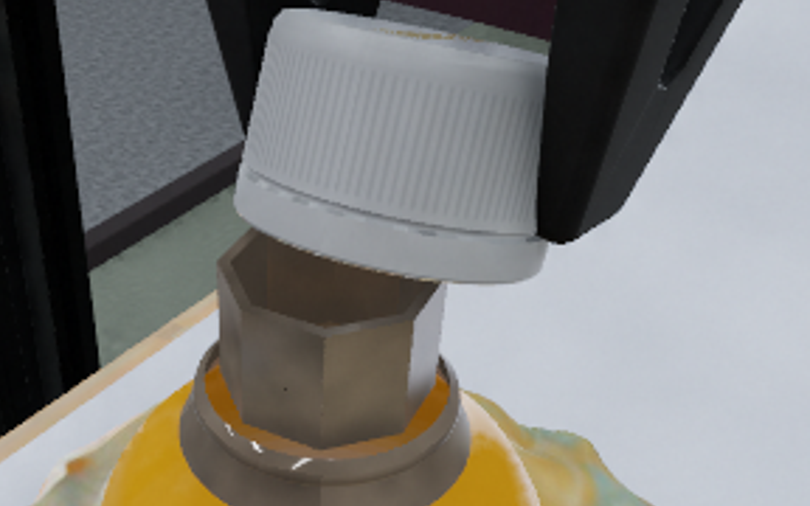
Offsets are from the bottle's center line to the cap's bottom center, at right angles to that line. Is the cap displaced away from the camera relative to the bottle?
No
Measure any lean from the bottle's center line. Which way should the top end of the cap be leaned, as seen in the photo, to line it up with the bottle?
Left
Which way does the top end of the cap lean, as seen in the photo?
Right
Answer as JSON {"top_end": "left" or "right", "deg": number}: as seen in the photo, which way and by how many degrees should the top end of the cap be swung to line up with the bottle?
{"top_end": "left", "deg": 9}
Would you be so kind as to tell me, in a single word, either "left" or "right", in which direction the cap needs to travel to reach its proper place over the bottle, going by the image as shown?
left
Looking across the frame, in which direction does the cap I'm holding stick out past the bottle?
To the right.
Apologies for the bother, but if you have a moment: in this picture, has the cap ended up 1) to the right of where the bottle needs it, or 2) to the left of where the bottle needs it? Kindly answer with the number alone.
1
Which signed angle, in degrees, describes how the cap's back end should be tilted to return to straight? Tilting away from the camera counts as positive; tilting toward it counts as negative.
-19°
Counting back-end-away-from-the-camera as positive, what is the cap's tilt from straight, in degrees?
19 degrees
